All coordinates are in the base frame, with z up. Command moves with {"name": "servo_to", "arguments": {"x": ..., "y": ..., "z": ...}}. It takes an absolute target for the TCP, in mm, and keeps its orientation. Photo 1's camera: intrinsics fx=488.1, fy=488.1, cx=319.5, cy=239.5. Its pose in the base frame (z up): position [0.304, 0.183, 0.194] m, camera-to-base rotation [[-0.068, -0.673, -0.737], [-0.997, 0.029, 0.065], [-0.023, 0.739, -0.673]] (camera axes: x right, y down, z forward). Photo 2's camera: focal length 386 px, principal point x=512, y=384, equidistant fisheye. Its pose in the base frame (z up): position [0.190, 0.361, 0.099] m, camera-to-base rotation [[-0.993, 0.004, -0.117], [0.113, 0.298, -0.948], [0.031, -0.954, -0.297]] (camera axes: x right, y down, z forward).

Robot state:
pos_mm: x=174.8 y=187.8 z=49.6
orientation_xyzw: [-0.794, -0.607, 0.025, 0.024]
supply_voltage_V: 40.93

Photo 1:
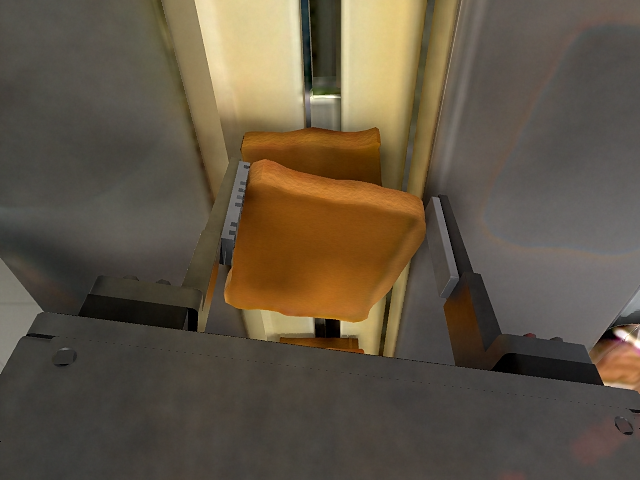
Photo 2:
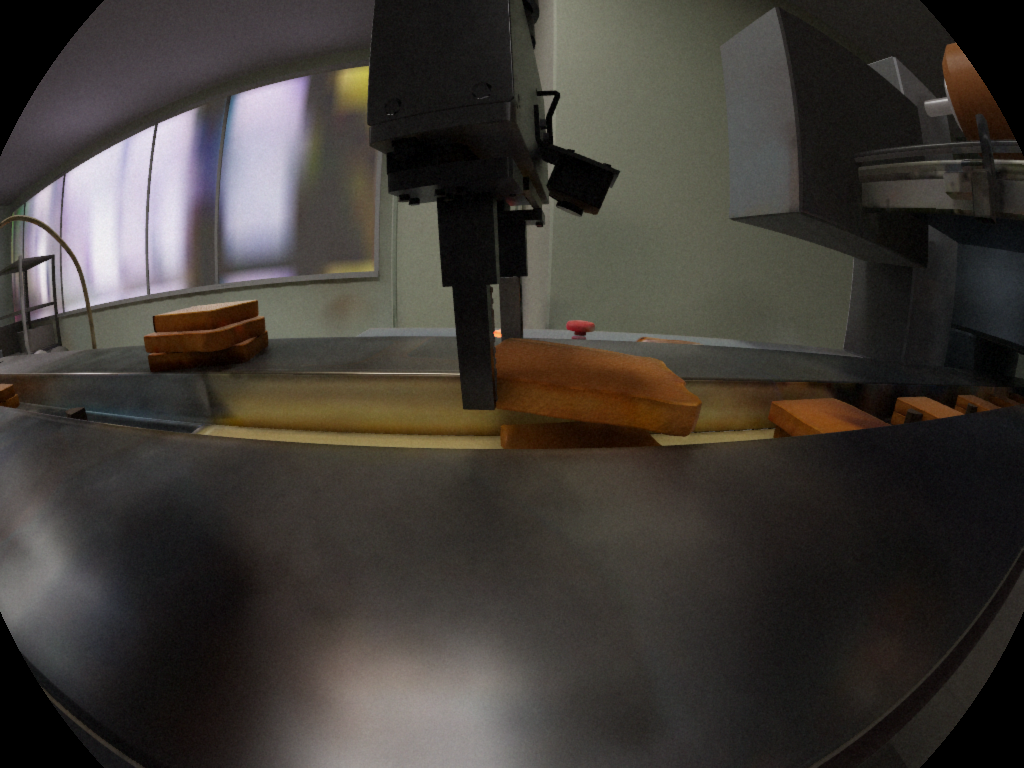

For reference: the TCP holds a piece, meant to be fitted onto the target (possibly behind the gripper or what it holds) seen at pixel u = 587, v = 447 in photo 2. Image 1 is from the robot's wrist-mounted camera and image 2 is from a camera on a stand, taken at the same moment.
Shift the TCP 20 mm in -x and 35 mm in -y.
{"name": "servo_to", "arguments": {"x": 154.8, "y": 152.8, "z": 49.6}}
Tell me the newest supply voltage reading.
40.93 V
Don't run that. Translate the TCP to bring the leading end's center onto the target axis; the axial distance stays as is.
{"name": "servo_to", "arguments": {"x": 170.0, "y": 188.4, "z": 49.6}}
